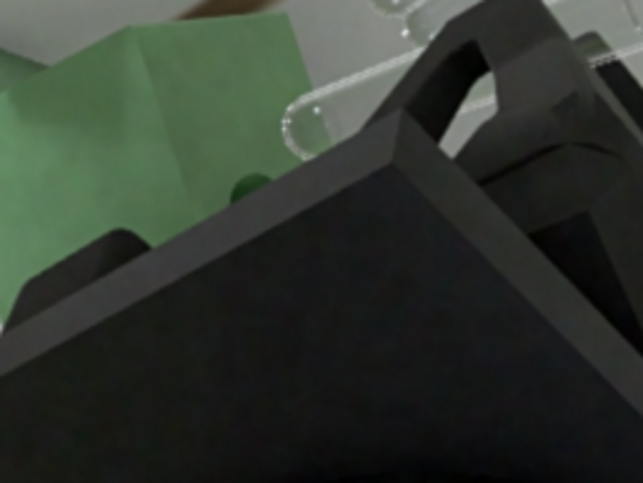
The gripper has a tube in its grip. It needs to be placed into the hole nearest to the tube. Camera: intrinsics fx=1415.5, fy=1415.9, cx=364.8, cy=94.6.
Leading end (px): (294, 135)
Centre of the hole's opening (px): (265, 221)
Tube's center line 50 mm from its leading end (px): (522, 49)
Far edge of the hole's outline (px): (294, 209)
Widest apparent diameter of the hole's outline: 101 px
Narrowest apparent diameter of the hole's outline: 65 px
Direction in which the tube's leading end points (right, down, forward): [-0.69, 0.27, 0.67]
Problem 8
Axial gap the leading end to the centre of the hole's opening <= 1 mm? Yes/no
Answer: No
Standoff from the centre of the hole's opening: 10.5 mm
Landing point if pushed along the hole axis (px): (250, 154)
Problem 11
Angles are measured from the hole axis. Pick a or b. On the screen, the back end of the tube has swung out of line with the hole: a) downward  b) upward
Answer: a
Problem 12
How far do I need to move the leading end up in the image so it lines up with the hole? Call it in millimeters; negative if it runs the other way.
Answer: -11.7
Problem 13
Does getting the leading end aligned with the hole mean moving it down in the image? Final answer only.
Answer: Yes
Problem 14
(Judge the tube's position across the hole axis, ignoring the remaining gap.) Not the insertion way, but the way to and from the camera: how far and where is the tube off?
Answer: 2.8 mm too far from the camera
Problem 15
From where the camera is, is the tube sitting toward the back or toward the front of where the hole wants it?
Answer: back
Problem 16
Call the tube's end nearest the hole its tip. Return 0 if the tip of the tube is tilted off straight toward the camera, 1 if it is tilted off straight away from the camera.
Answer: 1
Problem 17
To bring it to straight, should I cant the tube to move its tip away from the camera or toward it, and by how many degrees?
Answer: Tip toward the camera, 7.7°
